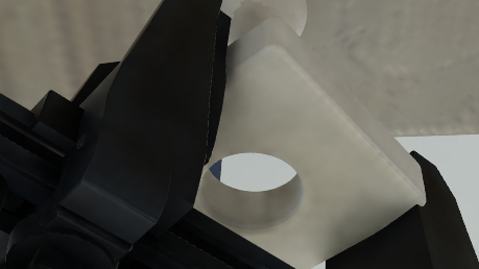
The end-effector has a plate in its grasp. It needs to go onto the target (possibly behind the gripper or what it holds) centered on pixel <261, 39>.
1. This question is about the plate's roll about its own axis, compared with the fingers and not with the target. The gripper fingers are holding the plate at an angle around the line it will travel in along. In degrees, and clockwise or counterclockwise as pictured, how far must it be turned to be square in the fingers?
9 degrees, counterclockwise
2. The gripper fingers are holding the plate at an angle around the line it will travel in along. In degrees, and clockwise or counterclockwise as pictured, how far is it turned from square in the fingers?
9 degrees, clockwise
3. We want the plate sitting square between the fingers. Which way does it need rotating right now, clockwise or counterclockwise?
It needs rotating counterclockwise, by 9°.
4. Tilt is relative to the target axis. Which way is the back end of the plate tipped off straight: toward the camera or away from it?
The back end is tipped toward the camera.
